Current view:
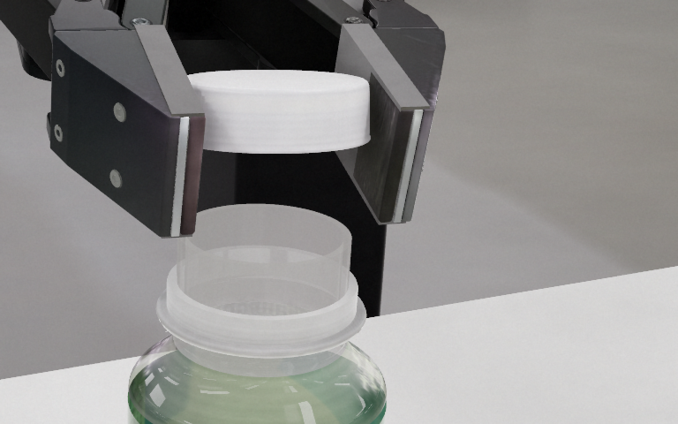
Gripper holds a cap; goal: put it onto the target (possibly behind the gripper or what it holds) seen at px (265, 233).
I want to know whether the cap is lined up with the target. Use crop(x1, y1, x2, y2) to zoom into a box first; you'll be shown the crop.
crop(100, 40, 400, 340)
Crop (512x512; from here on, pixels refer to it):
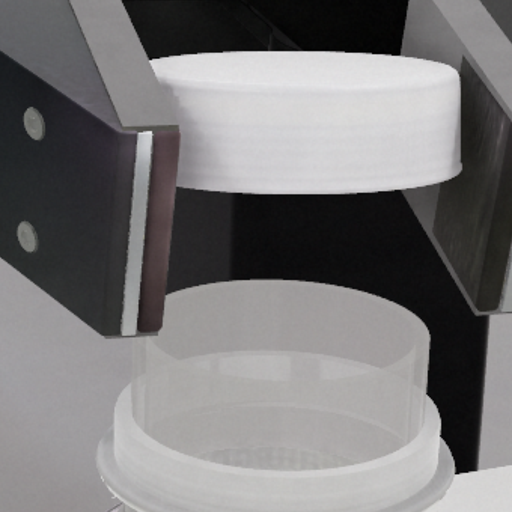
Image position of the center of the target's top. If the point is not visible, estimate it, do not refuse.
(282, 329)
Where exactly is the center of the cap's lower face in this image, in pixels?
(294, 167)
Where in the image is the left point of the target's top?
(131, 323)
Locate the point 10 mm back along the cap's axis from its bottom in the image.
(294, 82)
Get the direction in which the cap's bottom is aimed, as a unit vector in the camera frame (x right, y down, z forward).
[-0.01, 0.98, 0.20]
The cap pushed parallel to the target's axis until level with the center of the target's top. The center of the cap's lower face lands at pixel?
(288, 308)
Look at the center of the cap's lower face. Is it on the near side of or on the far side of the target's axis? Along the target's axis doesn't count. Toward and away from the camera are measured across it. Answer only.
far side
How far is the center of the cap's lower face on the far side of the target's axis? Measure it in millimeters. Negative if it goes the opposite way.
7.1
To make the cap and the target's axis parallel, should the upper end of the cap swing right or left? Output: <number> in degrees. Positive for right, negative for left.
2.4
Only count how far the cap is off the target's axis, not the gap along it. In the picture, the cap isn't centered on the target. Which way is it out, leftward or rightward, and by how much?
Rightward, 0.6 mm
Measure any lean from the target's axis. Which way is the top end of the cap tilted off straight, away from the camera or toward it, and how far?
Away from the camera, 8.1 degrees
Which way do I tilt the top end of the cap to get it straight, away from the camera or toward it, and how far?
Toward the camera, 8.1 degrees
